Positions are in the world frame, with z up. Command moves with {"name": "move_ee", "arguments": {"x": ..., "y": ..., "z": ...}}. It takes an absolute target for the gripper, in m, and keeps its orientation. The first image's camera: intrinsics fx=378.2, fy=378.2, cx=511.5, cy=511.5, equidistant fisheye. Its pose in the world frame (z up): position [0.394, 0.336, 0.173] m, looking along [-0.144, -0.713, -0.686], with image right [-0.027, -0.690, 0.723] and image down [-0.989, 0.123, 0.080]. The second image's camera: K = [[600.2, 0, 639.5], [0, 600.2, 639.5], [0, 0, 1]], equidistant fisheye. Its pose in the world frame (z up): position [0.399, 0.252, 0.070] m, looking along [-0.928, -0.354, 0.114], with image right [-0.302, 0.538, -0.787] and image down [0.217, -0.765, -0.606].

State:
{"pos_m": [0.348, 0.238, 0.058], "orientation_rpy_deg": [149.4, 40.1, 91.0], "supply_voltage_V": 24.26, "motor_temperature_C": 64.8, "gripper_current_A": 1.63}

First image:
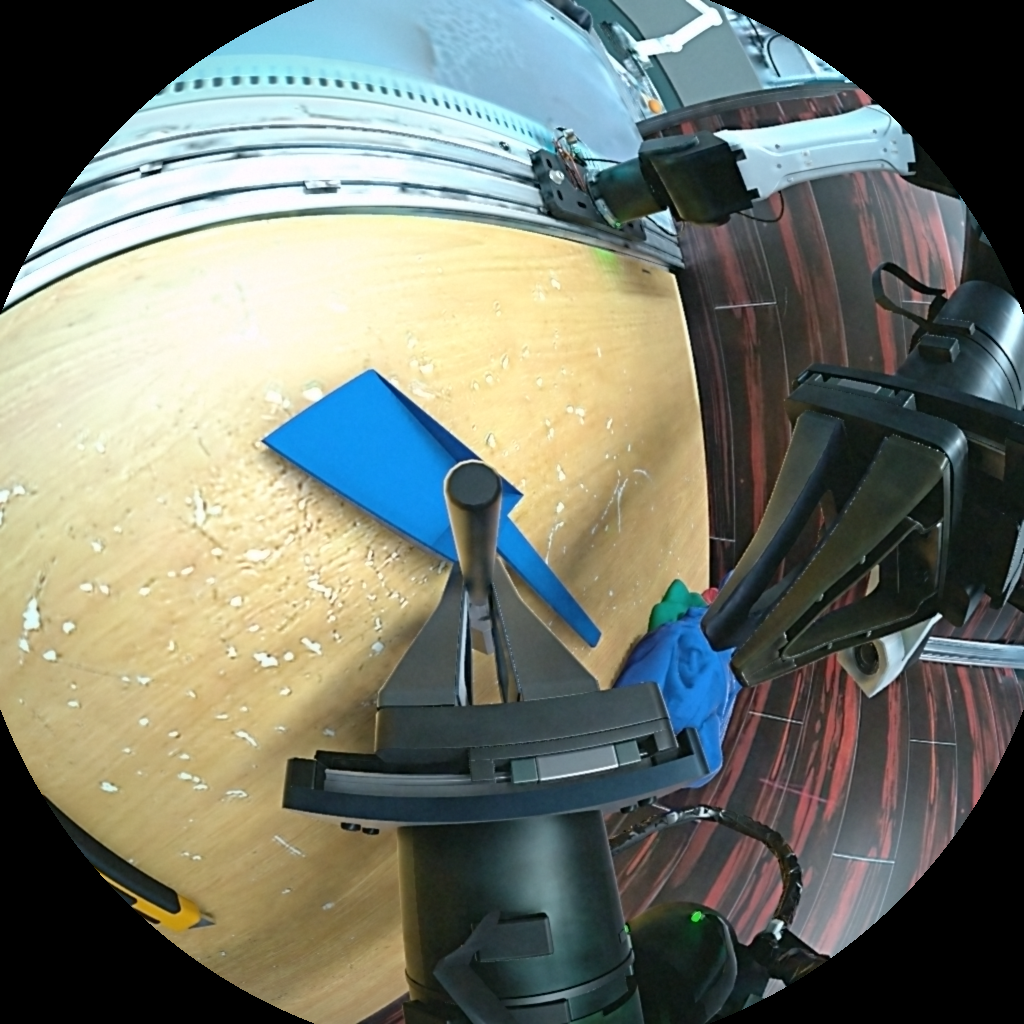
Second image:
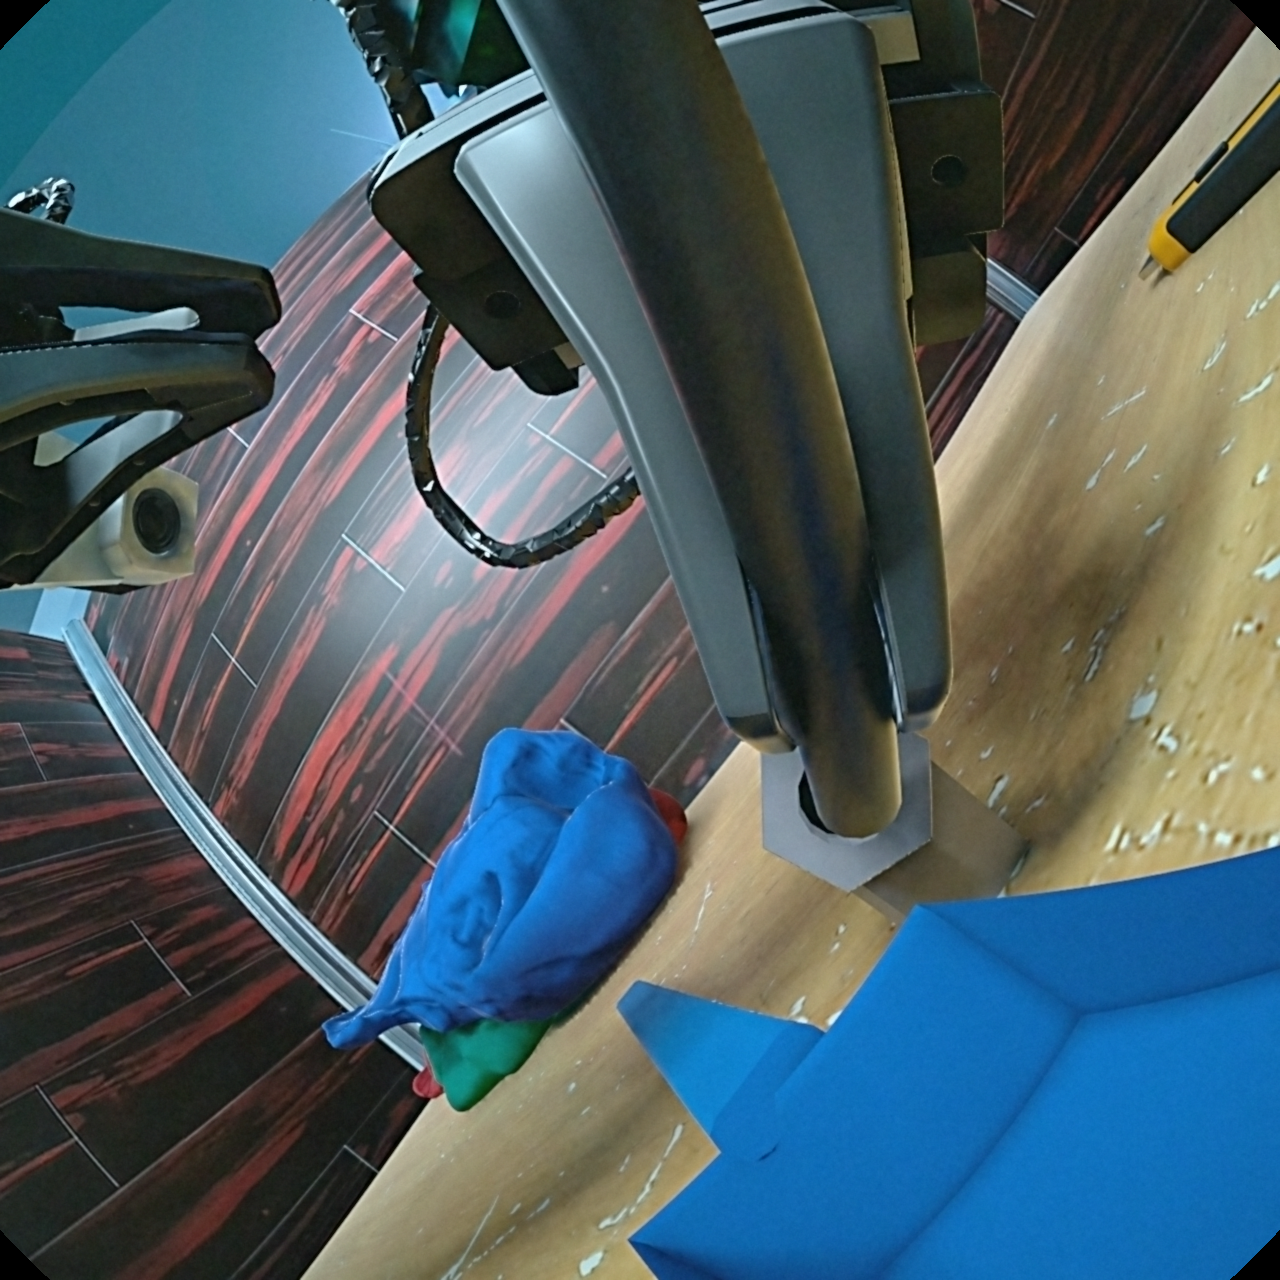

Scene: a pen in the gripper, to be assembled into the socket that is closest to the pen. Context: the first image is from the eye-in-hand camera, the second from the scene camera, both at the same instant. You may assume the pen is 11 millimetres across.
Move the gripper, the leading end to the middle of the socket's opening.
{"name": "move_ee", "arguments": {"x": 0.339, "y": 0.235, "z": 0.057}}
